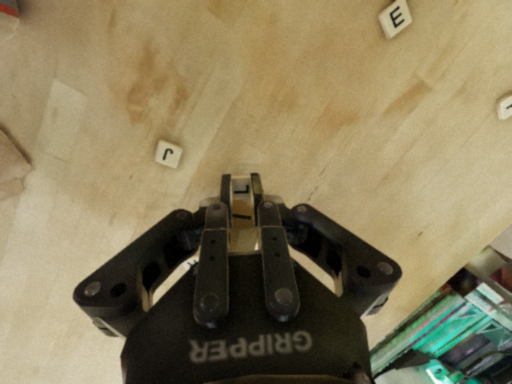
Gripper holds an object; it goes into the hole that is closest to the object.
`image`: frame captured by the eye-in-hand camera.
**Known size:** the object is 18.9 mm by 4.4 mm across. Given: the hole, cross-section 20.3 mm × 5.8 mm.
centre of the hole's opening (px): [239, 216]
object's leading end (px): [242, 198]
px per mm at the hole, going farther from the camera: 0.6
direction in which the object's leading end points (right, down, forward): [0.00, 0.87, 0.49]
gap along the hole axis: 12.9 mm
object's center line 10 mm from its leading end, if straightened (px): [244, 186]
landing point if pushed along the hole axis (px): [238, 212]
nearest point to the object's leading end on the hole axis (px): [242, 201]

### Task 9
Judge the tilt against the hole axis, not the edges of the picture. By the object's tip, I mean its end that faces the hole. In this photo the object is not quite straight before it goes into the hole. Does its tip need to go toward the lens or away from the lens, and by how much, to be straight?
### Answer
Toward the lens, 8°

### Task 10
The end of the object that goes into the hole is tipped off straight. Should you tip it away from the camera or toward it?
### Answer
toward

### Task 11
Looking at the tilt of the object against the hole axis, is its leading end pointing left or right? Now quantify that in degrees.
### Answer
12 degrees right

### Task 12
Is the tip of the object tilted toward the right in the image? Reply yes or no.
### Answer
yes

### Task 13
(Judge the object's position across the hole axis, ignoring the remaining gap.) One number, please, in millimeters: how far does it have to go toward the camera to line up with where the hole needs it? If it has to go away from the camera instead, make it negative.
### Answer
+5.8 mm

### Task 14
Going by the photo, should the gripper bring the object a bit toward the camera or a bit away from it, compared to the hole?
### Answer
A bit toward the camera, 5.8 mm.
